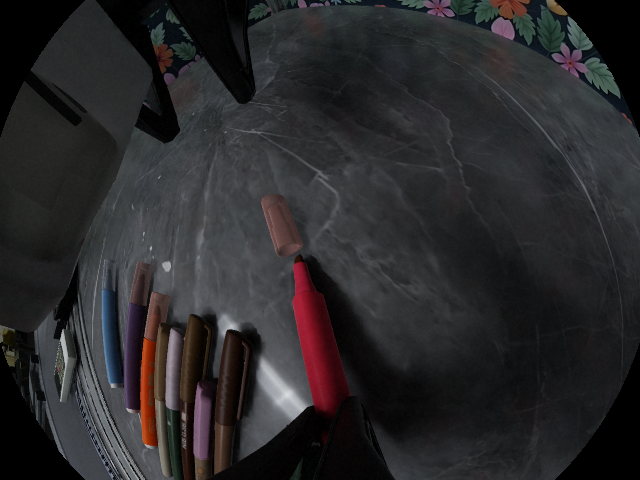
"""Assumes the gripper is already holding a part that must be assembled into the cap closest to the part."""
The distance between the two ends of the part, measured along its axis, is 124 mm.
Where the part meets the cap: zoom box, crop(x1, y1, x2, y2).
crop(260, 210, 360, 310)
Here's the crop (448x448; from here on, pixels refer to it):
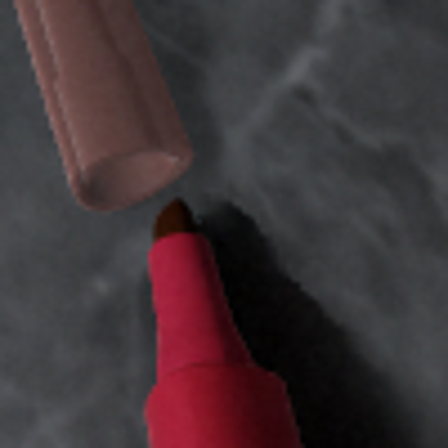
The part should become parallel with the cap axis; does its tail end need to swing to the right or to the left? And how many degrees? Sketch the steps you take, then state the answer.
Leading end at (172, 200)
30 mm back along its center line: (220, 424)
If it were straight, that would be at (262, 432)
The difference has a component of 36.0 px to the left
At about 9.34 px/mm, that's 36.0 / 9.34 = 3.9 mm
Its tail end leans asin(3.9 / 30) = 7° that way, so its leading end points to the right
=> right, 7 degrees
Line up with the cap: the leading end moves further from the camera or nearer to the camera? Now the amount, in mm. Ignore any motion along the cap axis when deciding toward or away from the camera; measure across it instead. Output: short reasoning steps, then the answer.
Leading end at (172, 200), cap at (130, 178)
Gap along the axis ≈ 4.2 mm
Pushed straight in, it lands at (160, 170)
Its miss has a component of 3.0 px further from the camera
Scale that way ≈ 3.57 px/mm
Offset = 3.0 / 3.57 = 0.8 mm
=> nearer, 0.8 mm
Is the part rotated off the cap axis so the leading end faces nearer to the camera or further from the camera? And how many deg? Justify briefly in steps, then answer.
If it were straight, the part would be seen about 66° from end-on
It's seen about 52° from end-on
Its tail end leans 66 - 52 = 14° nearer to the camera, so its leading end points further from the camera
=> further, 14 degrees
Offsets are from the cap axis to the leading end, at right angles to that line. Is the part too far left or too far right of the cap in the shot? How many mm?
Right, 3.8 mm
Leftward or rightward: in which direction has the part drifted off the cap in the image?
Rightward
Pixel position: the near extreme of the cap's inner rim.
(122, 160)
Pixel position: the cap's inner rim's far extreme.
(137, 196)
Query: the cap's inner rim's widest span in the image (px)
88 px
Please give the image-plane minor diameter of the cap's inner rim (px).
38 px
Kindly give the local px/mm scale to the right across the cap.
8.3
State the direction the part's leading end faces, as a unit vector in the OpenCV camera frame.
[-0.22, -0.74, 0.64]
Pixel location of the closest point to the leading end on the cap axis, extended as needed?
(141, 208)
